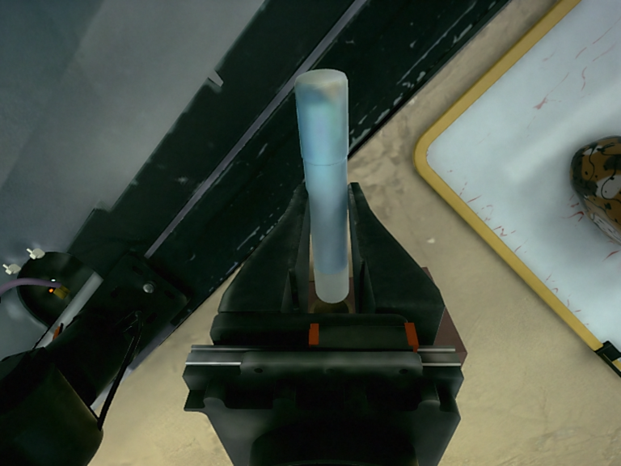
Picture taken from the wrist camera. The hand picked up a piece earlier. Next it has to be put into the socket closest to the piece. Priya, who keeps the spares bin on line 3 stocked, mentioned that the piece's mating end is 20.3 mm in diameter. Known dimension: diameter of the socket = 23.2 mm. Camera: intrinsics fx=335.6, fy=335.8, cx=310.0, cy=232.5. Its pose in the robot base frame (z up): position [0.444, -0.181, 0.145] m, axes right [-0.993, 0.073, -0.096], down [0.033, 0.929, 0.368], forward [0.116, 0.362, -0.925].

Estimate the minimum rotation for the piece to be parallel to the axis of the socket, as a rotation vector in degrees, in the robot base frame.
[-4, 0, 1]
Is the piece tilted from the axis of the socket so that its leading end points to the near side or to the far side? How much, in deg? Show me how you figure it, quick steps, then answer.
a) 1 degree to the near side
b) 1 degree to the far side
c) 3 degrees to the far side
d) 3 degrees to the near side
Leading end at (332, 291)
50 mm back along its center line: (328, 228)
If it were straight, that would be at (326, 232)
The difference has a component of 3.8 px to the far side
At about 1.27 px/mm, that's 3.8 / 1.27 = 3.0 mm
Its rear end leans asin(3.0 / 50) = 3° that way, so its leading end points to the near side
Final answer: d
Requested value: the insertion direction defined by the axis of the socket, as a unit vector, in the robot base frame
[0.00, 0.93, -0.36]
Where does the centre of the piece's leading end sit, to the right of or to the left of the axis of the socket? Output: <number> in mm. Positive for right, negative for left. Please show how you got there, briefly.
Leading end at (332, 291), socket at (331, 311)
Gap along the axis ≈ 18.7 mm
Pushed straight in, it lands at (334, 308)
Its miss has a component of 3.2 px right
Scale that way ≈ 1.52 px/mm
Offset = 3.2 / 1.52 = 2.1 mm
Final answer: 2.1
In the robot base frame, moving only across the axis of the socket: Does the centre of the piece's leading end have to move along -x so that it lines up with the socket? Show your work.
Move right ≈ -2.1 mm, along [-1.00, -0.04, -0.09]
Move to the far side ≈ -2.2 mm, along [0.10, -0.36, -0.93]
x: -2.1 × -1.0 + -2.2 × 0.1 = 1.9 mm
Final answer: No
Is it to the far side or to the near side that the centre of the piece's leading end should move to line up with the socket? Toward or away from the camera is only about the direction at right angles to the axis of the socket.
Near side
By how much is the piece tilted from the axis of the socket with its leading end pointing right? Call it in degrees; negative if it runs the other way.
-2
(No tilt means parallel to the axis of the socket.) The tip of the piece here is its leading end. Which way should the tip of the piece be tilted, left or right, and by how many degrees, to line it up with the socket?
Right, 2 degrees
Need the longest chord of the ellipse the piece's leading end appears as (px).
32 px
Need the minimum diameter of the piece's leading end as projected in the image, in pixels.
25 px
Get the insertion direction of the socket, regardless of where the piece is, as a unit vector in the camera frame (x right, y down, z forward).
[0.10, 0.73, 0.67]
